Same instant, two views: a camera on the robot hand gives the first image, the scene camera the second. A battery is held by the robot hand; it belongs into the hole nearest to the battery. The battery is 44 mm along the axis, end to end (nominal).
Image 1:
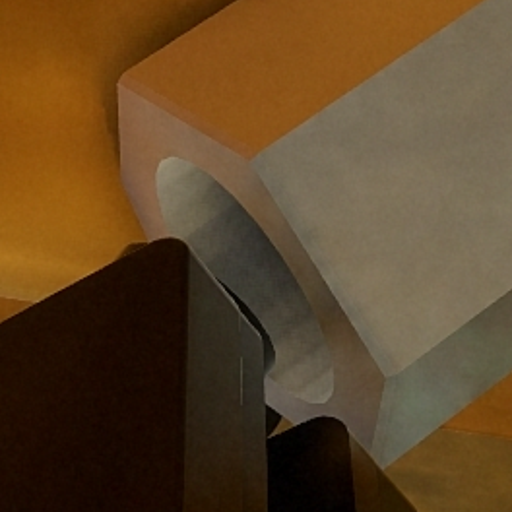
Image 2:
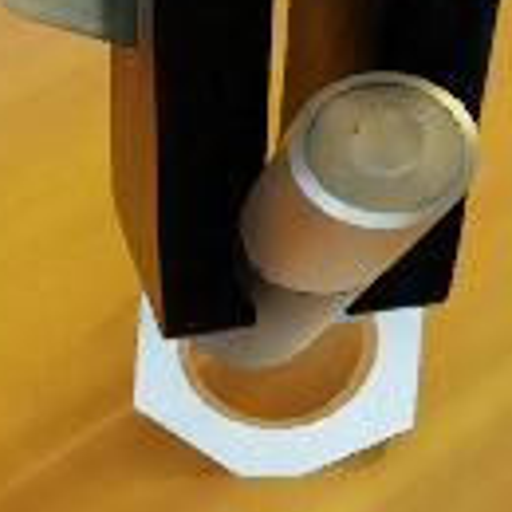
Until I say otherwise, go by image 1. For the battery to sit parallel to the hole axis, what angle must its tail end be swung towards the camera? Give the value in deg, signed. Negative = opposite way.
-6

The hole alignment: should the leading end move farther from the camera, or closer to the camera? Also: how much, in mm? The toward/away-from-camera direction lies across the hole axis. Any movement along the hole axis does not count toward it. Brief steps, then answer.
Leading end at [200, 305], hole at [242, 281]
Gap along the axis ≈ 3.8 mm
Pushed straight in, it lands at [254, 267]
Its miss has a component of 18.3 px closer to the camera
Scale that way ≈ 5.67 px/mm
Offset = 18.3 / 5.67 = 3.2 mm
Answer: farther, 3.2 mm

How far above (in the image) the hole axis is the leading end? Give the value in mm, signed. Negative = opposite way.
0.3

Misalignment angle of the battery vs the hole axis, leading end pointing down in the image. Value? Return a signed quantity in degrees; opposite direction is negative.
-17
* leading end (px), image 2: [250, 313]
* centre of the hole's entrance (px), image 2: [275, 340]
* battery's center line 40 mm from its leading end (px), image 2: [372, 161]
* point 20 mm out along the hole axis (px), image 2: [278, 351]
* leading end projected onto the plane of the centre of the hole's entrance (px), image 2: [250, 312]
